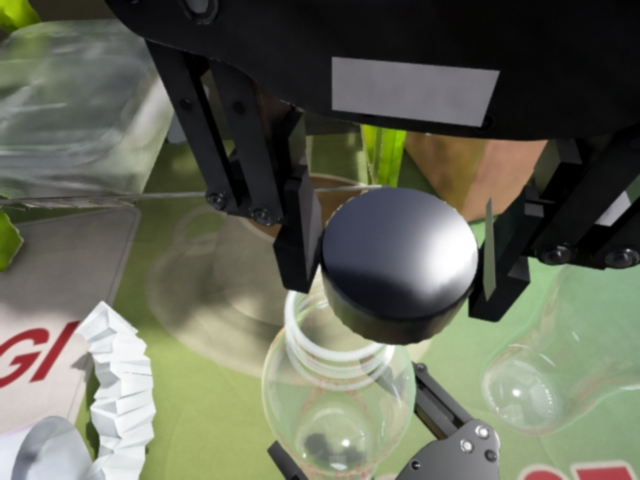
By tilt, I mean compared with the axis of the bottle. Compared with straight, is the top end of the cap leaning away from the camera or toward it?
Toward

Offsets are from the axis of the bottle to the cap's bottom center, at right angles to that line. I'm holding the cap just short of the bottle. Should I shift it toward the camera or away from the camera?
I should shift it toward the camera.

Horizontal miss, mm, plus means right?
13.7 mm

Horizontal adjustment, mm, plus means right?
-13.7 mm
